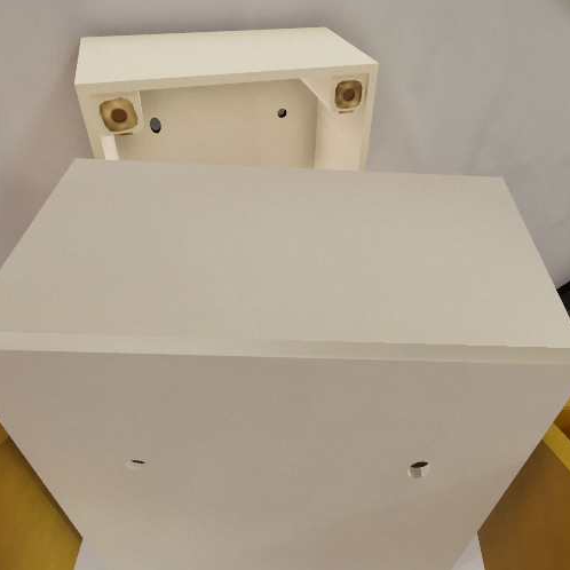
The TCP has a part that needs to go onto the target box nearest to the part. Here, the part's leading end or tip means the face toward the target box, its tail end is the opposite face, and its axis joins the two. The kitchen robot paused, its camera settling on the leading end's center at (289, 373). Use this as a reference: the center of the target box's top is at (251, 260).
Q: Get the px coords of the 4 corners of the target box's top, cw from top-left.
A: (72, 83), (379, 62), (343, 351), (160, 399)
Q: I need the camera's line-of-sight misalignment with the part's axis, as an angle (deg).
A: 55
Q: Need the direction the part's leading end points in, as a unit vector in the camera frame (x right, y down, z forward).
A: [-0.01, -0.65, 0.76]
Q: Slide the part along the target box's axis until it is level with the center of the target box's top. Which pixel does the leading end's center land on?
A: (248, 261)
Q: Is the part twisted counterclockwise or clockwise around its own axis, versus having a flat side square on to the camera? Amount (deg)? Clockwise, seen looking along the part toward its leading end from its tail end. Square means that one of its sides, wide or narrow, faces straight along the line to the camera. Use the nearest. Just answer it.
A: 1 deg counterclockwise
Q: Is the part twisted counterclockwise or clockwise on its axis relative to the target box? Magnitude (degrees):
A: 0 deg
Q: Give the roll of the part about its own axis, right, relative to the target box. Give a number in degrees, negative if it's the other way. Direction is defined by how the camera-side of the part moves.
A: 0
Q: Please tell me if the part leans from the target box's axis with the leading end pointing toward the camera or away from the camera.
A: away
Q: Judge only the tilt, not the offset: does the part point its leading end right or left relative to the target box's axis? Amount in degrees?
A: 19 deg right
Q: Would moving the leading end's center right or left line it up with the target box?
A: right
